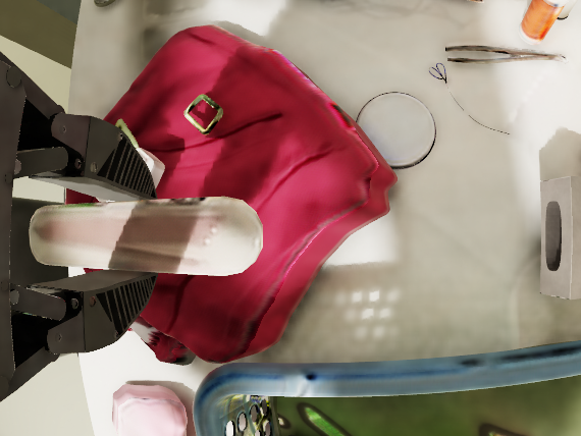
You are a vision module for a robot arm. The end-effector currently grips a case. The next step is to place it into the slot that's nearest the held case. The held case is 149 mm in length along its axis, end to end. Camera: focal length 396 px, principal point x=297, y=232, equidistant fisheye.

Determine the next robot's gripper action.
Swing the case's back end 20° towards the camera, pivoting on its leading end. Move the case 2.2 mm away from the camera. Then slide it straight in.
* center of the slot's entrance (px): x=553, y=236
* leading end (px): x=261, y=236
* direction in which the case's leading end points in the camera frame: [0.97, 0.00, -0.25]
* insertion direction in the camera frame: [1.00, 0.00, 0.09]
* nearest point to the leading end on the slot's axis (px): x=261, y=237
